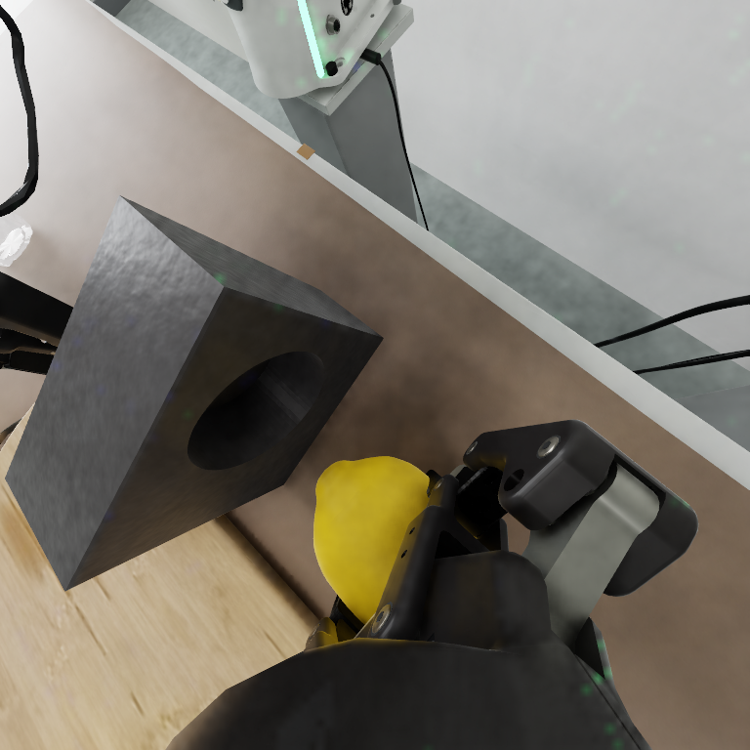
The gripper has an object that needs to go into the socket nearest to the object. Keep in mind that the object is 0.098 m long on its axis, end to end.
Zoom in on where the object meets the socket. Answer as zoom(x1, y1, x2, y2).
zoom(160, 270, 500, 610)
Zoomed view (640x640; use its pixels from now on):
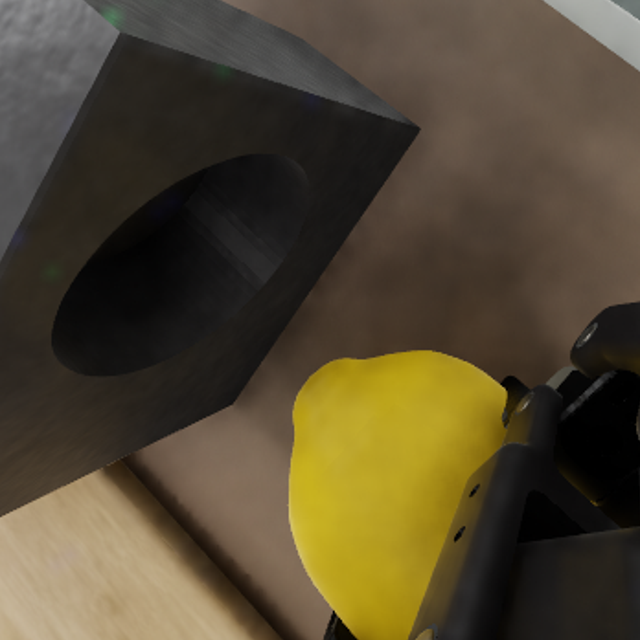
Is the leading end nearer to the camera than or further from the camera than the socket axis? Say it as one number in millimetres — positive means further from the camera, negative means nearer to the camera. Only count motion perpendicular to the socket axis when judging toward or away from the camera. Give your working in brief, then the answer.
Leading end at (310, 376), socket at (201, 269)
Gap along the axis ≈ 30.4 mm
Pushed straight in, it lands at (232, 297)
Its miss has a component of 41.6 px further from the camera
Scale that way ≈ 1.71 px/mm
Offset = 41.6 / 1.71 = 24.3 mm
Answer: 24.3
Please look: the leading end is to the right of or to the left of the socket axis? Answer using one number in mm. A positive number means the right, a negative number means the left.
0.5
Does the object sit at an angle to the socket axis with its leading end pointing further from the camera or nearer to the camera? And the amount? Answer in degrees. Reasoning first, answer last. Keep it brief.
If it were straight, the object would be seen about 77° from end-on
It's seen about 87° from end-on
Its tail end leans 87 - 77 = 10° further from the camera, so its leading end points nearer to the camera
Answer: nearer, 10°
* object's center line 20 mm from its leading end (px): (366, 433)
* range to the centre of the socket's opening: 14.6 cm
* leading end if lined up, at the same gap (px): (290, 359)
